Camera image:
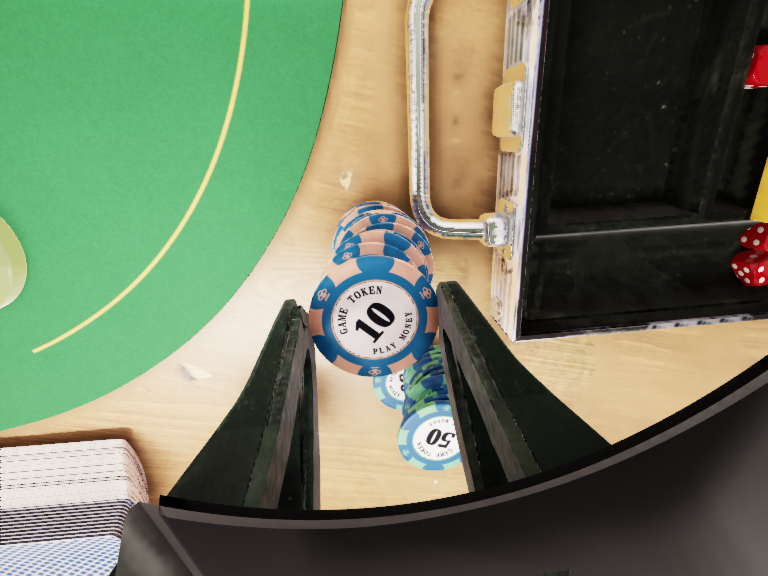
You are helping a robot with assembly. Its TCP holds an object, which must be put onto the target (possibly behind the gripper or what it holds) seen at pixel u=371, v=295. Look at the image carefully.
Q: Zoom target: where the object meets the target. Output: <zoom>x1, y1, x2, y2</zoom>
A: <zoom>280, 180, 520, 420</zoom>
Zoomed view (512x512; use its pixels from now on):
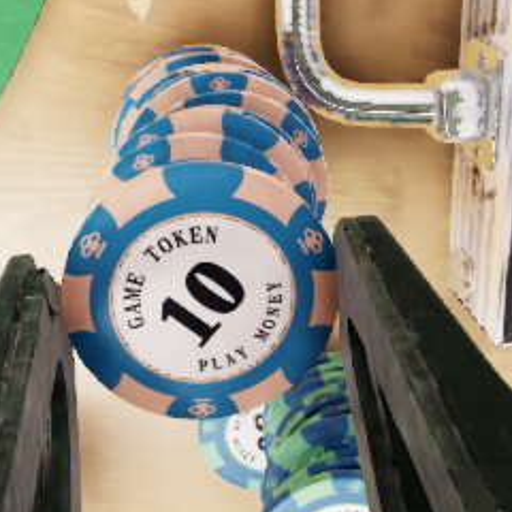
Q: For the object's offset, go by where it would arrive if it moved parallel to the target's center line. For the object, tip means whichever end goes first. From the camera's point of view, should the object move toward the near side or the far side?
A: Toward the far side.
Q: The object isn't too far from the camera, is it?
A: No, it isn't.
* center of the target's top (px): x=195, y=245
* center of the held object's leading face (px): x=201, y=291
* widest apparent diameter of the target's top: 225 px
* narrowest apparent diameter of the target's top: 207 px
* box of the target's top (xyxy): [82, 137, 306, 343]
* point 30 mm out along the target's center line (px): x=206, y=325
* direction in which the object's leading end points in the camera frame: [-0.08, -0.34, 0.94]
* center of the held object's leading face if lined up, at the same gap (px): x=205, y=315
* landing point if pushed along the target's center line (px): x=192, y=225
